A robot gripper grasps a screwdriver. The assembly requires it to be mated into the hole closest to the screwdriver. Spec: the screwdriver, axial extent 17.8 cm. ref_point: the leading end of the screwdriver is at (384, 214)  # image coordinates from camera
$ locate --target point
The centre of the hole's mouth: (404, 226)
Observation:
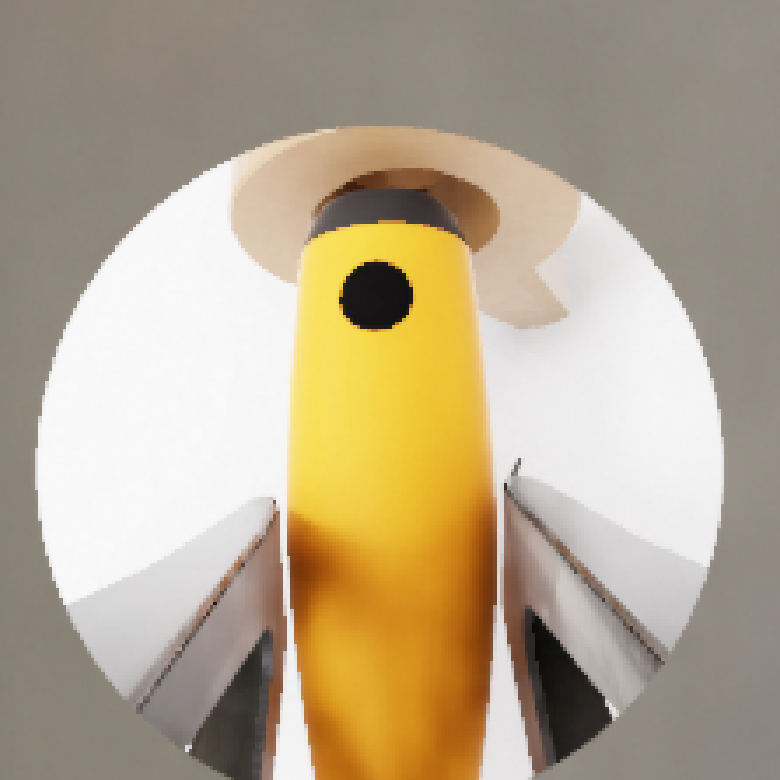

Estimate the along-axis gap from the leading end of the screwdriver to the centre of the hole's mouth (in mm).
4.0

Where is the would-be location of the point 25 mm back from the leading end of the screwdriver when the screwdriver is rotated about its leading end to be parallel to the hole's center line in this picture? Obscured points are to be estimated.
(389, 389)

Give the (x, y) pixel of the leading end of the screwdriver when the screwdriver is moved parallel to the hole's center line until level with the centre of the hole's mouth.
(383, 188)

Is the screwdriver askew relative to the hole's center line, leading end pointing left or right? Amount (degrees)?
0 deg

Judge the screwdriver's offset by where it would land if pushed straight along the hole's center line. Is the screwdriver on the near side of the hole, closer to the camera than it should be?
Yes

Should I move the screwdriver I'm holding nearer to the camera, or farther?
I should move it farther.

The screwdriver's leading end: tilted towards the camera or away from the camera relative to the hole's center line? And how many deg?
6 deg towards

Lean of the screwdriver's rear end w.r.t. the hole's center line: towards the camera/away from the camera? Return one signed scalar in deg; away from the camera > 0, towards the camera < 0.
6
